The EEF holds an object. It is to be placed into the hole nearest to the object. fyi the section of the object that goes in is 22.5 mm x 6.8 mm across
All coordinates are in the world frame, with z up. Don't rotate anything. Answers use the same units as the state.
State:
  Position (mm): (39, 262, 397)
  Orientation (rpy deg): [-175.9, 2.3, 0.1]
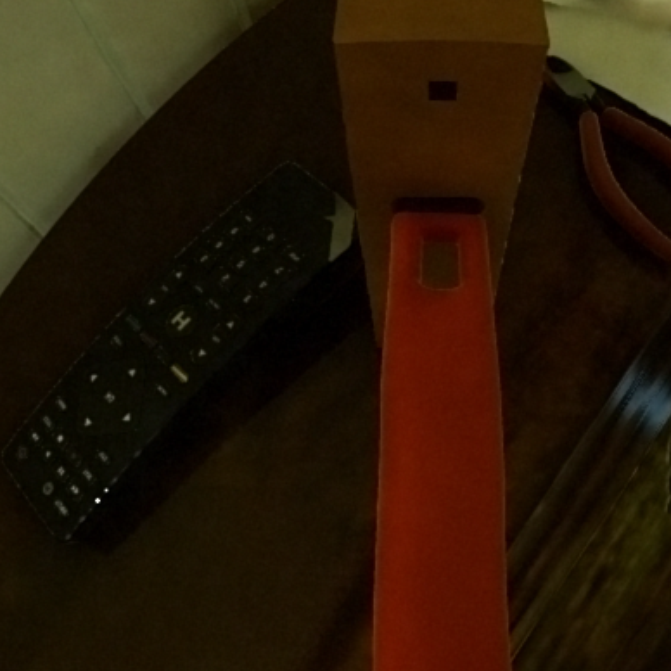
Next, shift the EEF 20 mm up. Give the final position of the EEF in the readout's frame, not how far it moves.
(39, 262, 417)
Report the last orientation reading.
[-175.9, 2.3, 0.1]
